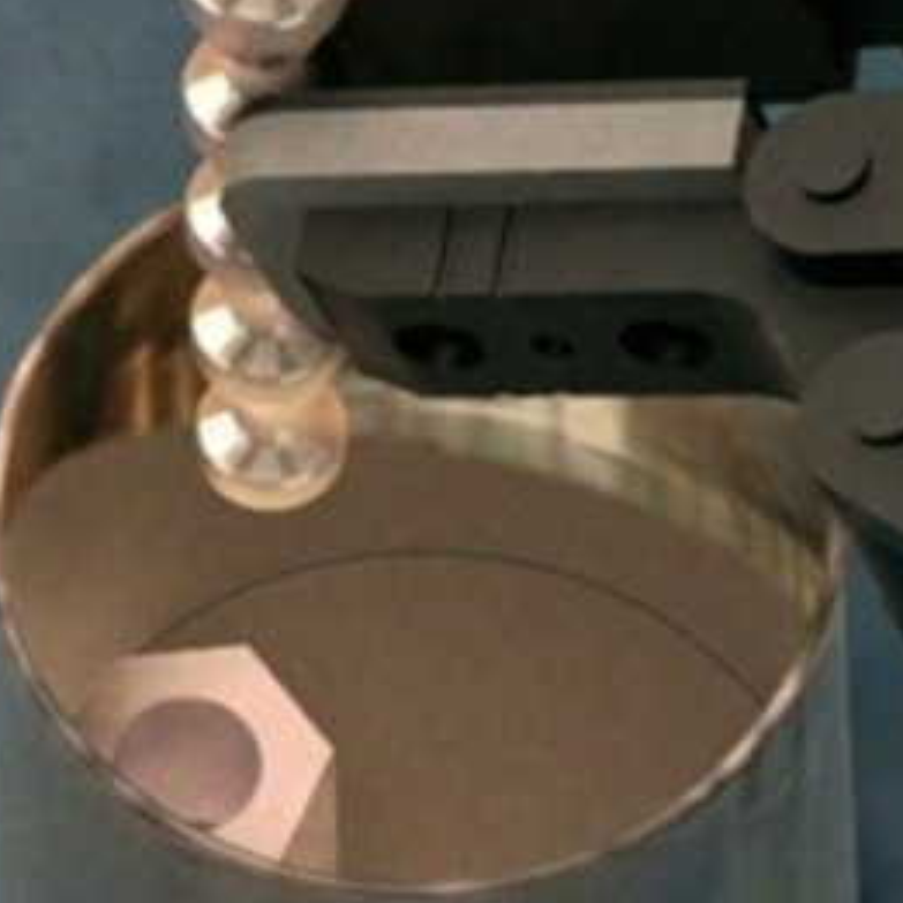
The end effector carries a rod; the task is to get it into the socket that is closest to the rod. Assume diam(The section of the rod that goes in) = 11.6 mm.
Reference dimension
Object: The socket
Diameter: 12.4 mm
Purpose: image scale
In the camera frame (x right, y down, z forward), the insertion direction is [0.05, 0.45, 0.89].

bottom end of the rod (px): x=271, y=448
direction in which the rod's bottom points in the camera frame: [0.04, 0.45, 0.89]
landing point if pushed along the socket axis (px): x=279, y=707

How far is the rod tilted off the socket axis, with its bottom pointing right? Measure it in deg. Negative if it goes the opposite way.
0
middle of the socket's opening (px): x=186, y=765
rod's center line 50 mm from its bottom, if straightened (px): x=260, y=99
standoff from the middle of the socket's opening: 44.3 mm

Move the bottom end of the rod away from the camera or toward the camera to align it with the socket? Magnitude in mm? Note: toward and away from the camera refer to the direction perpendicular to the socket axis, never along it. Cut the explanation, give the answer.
toward, 4.9 mm

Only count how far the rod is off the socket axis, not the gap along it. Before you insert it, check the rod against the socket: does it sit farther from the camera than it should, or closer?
Farther

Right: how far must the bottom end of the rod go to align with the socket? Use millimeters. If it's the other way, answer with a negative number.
-7.8

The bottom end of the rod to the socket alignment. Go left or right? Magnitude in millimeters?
left, 7.8 mm
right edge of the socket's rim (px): x=262, y=761
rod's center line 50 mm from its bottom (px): x=264, y=100
